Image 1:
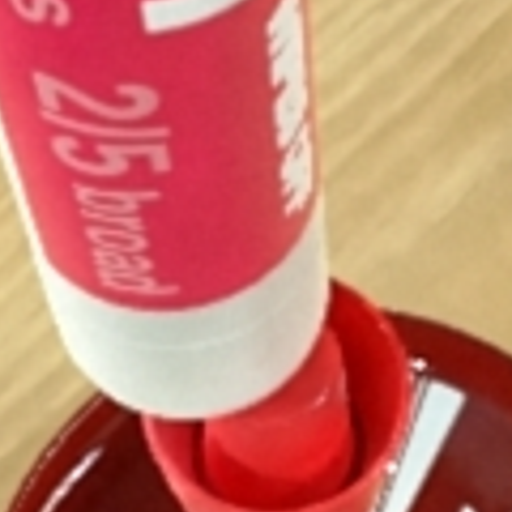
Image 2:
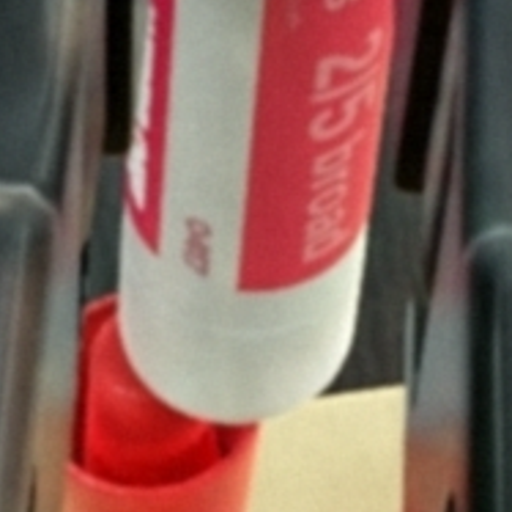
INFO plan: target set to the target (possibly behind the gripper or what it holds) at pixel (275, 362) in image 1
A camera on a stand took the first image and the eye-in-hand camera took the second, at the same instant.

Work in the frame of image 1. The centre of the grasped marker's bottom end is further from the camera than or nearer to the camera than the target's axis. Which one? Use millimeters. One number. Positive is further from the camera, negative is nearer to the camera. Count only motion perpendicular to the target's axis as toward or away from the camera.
4.9
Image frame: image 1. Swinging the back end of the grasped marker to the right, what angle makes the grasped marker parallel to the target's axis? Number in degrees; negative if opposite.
1
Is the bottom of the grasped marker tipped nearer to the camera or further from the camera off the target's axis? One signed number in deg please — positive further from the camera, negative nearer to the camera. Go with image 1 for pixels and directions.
-3
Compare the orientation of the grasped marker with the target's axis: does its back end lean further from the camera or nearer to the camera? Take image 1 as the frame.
further
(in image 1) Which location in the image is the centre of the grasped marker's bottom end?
(192,296)
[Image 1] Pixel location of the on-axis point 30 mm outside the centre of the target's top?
(263,171)
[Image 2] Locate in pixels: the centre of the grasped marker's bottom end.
(235,325)
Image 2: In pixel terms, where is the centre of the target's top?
(146,349)
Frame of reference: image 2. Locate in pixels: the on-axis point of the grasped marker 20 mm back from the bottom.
(250,168)
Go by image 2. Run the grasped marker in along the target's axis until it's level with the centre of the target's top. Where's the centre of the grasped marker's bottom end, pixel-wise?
(235,336)
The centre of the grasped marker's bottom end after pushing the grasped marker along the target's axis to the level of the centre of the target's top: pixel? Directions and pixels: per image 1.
(194,304)
